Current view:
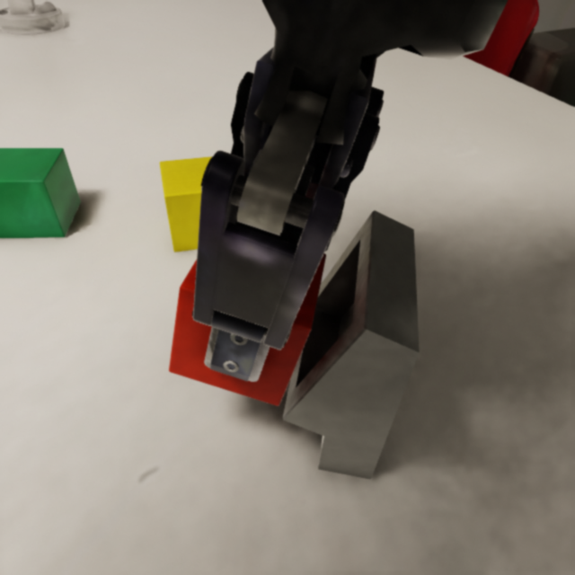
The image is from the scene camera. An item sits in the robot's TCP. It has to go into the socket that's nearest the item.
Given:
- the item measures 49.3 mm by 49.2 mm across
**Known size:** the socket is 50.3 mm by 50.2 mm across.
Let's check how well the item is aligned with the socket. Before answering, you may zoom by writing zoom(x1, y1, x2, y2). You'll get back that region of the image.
zoom(60, 140, 390, 470)
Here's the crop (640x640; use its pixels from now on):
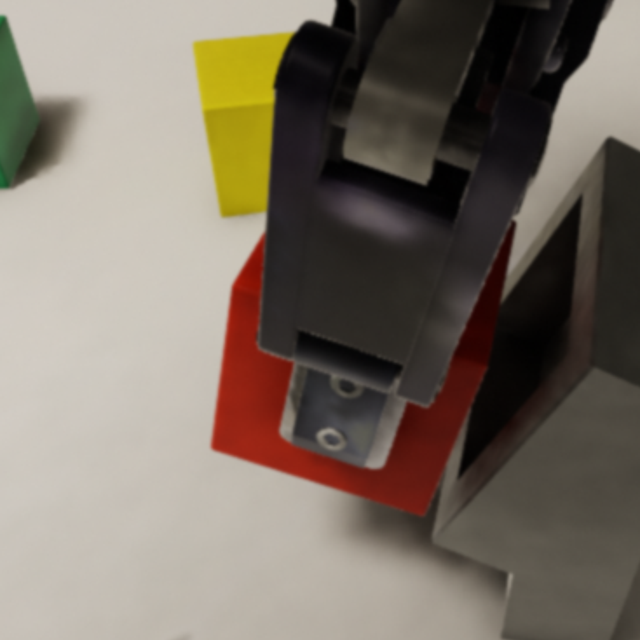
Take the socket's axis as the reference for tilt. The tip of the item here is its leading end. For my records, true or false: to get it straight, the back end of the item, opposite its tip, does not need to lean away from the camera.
True
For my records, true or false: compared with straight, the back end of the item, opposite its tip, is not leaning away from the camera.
False
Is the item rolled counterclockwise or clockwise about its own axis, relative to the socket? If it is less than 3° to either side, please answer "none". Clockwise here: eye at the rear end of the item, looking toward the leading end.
counterclockwise
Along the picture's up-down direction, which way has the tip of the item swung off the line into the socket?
Upward
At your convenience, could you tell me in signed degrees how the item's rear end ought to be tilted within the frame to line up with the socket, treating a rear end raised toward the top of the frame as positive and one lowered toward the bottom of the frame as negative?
+6°
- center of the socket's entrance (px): [520, 335]
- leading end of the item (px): [472, 366]
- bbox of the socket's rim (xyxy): [456, 191, 583, 481]
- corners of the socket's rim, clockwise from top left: [583, 191], [566, 354], [456, 481], [487, 322]
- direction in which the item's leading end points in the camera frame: [0.95, 0.31, 0.02]
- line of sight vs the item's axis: 85°
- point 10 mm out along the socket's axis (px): [480, 318]
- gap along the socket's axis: 7.4 mm
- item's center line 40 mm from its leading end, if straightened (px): [305, 295]
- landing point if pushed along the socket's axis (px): [501, 379]
